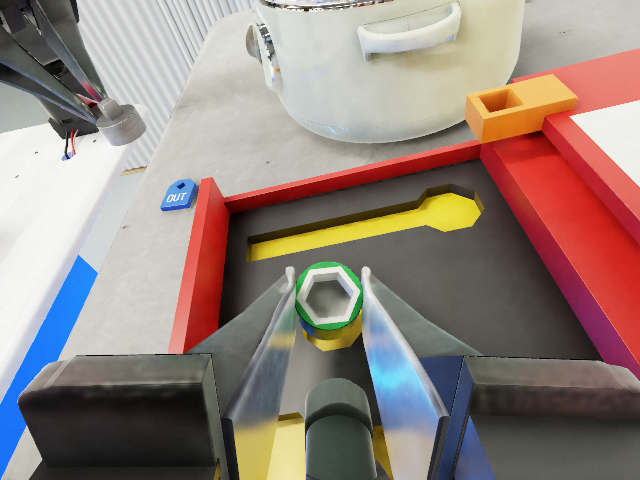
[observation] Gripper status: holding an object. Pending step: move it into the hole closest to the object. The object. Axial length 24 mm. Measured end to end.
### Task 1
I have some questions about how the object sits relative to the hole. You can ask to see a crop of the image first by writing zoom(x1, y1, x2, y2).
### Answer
zoom(270, 240, 430, 400)
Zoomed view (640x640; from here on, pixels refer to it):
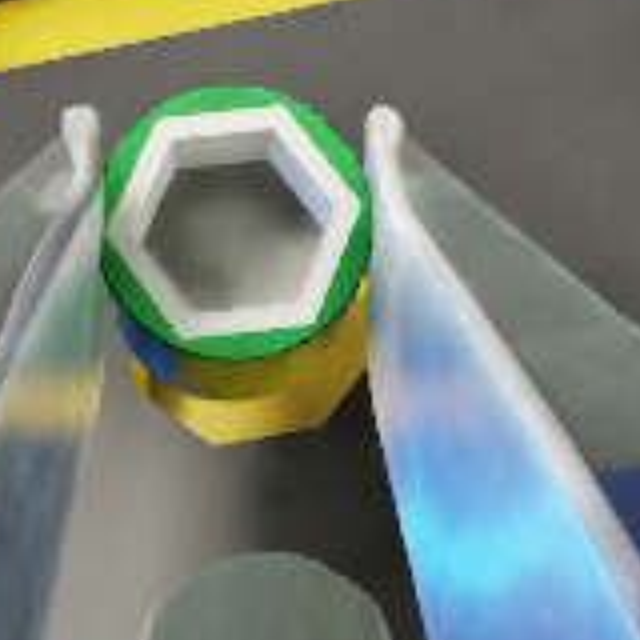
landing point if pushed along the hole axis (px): (245, 323)
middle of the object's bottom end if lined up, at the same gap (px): (235, 276)
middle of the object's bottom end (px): (228, 281)
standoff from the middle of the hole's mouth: 8.2 mm
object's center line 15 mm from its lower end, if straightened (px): (193, 192)
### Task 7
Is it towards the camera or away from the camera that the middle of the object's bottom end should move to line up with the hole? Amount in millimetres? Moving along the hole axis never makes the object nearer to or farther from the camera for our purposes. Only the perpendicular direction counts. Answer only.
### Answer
0.2 mm away
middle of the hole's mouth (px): (252, 319)
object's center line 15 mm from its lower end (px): (231, 244)
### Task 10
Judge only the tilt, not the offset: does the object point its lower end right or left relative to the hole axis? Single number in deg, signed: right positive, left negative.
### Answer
-5.2
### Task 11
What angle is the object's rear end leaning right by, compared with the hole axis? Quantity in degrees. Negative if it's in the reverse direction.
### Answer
5.2
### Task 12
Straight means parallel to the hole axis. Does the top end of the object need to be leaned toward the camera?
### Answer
No
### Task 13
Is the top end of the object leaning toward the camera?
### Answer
Yes
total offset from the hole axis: 0.8 mm
